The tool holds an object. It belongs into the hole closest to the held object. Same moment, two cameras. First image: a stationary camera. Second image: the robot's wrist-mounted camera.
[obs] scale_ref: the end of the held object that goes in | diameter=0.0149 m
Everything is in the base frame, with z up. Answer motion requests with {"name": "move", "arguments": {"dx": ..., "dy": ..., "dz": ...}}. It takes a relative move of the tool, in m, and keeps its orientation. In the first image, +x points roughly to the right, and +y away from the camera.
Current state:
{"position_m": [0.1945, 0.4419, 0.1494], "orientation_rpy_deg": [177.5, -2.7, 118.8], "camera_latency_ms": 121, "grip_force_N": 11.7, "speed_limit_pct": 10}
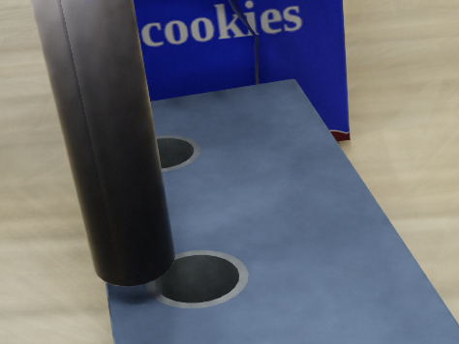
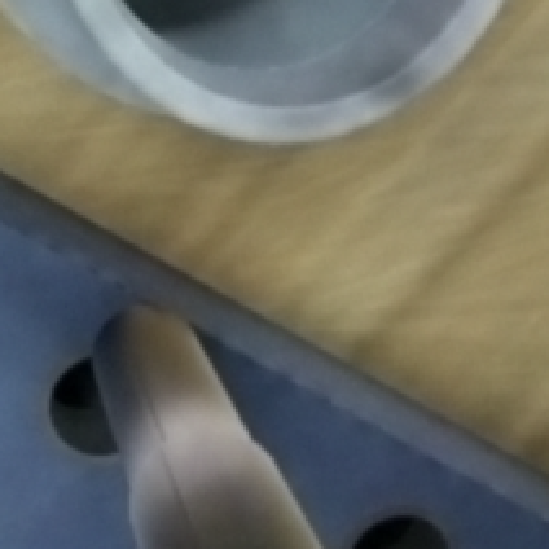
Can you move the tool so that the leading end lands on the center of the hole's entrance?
{"name": "move", "arguments": {"dx": 0.0108, "dy": 0.0006, "dz": -0.0060}}
